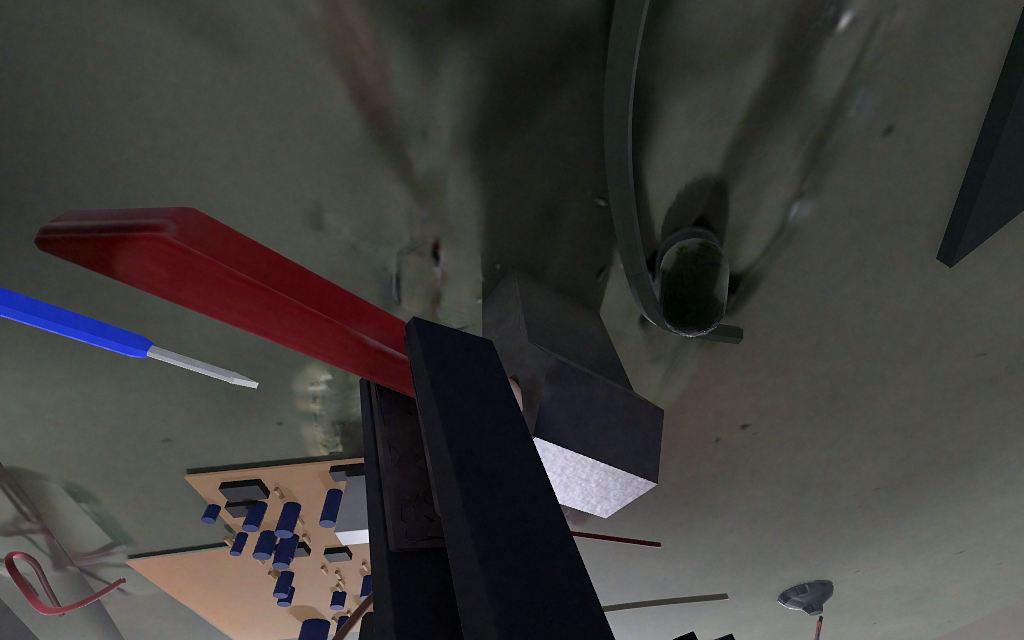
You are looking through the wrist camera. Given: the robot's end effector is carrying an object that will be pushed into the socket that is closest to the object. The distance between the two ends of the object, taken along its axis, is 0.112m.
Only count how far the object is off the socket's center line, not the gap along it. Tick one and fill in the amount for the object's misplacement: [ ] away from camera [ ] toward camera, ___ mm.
Toward camera, 9 mm
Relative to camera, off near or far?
Near
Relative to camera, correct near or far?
Far
